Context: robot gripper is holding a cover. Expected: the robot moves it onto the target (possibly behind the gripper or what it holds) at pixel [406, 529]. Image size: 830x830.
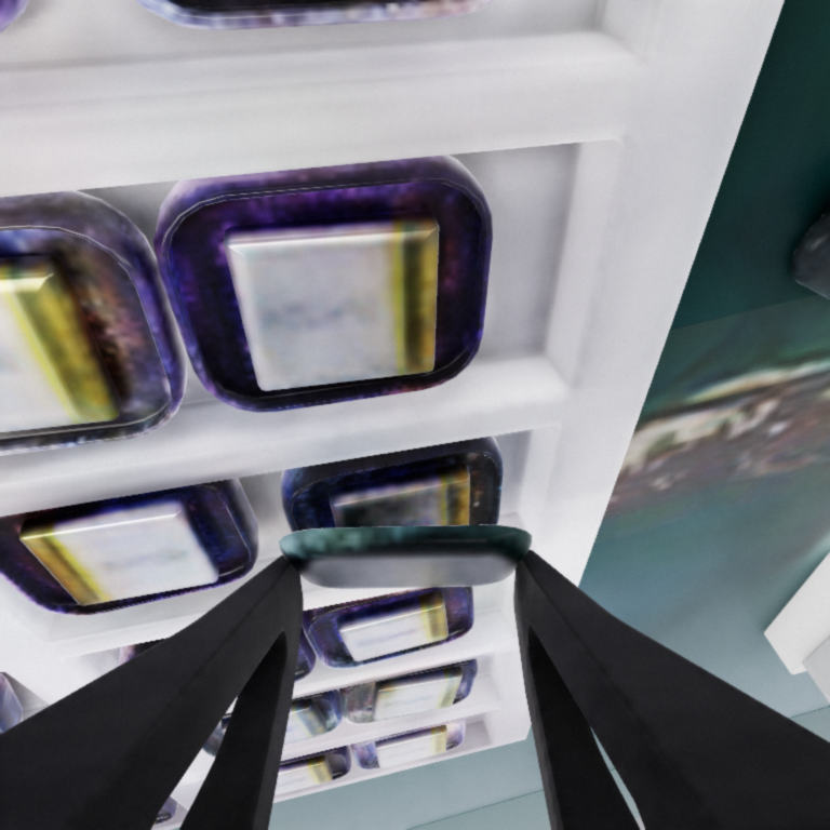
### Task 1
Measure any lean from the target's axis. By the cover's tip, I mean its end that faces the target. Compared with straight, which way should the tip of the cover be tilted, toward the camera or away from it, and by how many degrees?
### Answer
Away from the camera, 18°

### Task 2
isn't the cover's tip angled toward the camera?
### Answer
yes

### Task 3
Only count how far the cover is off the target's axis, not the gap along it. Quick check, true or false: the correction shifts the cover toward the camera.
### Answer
False

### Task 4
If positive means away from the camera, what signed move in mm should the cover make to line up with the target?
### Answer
+6.2 mm

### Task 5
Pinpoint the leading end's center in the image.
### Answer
(406, 552)

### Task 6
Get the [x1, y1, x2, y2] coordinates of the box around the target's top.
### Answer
[330, 477, 472, 576]

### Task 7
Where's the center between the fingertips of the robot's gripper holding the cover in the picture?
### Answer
(407, 577)

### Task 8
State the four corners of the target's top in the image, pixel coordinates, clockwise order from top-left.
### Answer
(330, 506), (472, 477), (470, 549), (348, 576)

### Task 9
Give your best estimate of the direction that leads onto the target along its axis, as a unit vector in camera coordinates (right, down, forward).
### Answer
[-0.21, -0.68, 0.70]

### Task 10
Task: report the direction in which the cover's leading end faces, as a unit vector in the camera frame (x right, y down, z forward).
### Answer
[-0.02, -0.89, 0.45]

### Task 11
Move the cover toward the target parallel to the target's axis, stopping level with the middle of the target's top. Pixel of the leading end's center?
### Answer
(397, 514)

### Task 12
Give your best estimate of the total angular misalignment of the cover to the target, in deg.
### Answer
22 degrees
